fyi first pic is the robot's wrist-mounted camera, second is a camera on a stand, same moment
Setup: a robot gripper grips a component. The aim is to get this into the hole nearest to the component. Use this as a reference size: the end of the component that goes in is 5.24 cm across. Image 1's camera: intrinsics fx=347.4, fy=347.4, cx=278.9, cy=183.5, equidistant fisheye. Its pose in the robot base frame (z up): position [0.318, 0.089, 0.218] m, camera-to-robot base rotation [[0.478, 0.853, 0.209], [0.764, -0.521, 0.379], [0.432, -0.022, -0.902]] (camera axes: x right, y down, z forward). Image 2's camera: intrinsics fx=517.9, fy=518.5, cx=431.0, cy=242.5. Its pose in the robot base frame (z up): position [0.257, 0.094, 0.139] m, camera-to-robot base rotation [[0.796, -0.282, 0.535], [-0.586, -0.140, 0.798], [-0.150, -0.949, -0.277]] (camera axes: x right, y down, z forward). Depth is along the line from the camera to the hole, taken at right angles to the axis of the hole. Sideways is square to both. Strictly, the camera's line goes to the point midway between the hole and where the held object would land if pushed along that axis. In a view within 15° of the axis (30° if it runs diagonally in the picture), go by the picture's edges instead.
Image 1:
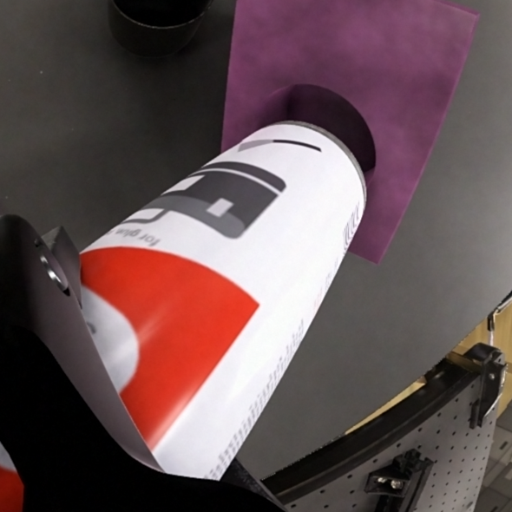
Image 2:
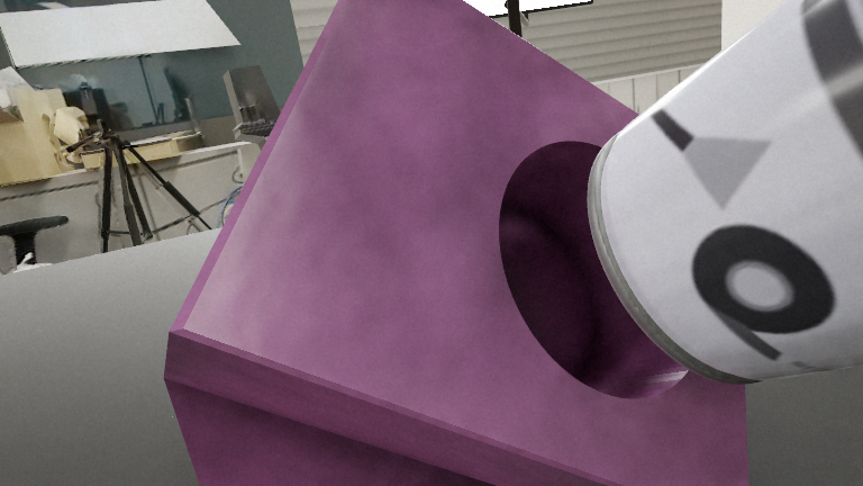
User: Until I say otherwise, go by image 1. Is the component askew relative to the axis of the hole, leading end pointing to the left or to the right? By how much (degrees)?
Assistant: Left, 1°
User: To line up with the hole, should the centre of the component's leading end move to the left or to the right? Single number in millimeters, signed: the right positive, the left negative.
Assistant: -7.0
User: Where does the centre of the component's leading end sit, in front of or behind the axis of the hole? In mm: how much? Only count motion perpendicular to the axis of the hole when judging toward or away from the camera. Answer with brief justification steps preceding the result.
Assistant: Image 1: leading end at (298, 187), hole at (308, 151)
Image 2: leading end at (694, 245), hole at (611, 260)
Let g be the gap along the axis, d the offset away from image 1's camera, and s the offset to the right in image 1
s ≈ 7.0 mm
In image 1 it looks 11.9 mm out along the axis: 0.55 g + 0.84 d - 0.04 s = 11.9
In image 2 it looks 3.5 mm across the axis (down is positive): 0.92 d - 0.39 s = 3.5
Solving: g = 11.8 mm, d = 6.8 mm
Final answer: Behind, 6.8 mm
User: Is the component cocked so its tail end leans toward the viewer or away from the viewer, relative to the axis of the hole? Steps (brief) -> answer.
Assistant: Leading end at (298, 187)
50 mm back along its center line: (228, 267)
If it were straight, that would be at (221, 269)
The difference has a component of 6.2 px toward the viewer
At about 2.0 px/mm, that's 6.2 / 2.0 = 3.1 mm
Its tail end leans asin(3.1 / 50) = 4° that way, so its leading end points away from the viewer
Final answer: Toward
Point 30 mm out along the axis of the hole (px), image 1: (271, 185)
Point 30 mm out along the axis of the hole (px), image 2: (753, 201)
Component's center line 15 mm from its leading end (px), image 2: (769, 212)
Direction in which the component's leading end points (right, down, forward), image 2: [-0.41, 0.38, 0.83]
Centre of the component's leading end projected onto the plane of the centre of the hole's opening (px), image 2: (645, 264)
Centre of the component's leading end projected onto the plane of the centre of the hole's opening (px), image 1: (311, 173)
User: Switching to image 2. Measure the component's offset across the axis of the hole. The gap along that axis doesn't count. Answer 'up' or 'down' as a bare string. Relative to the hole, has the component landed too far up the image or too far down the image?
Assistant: down
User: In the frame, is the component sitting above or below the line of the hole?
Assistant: Below
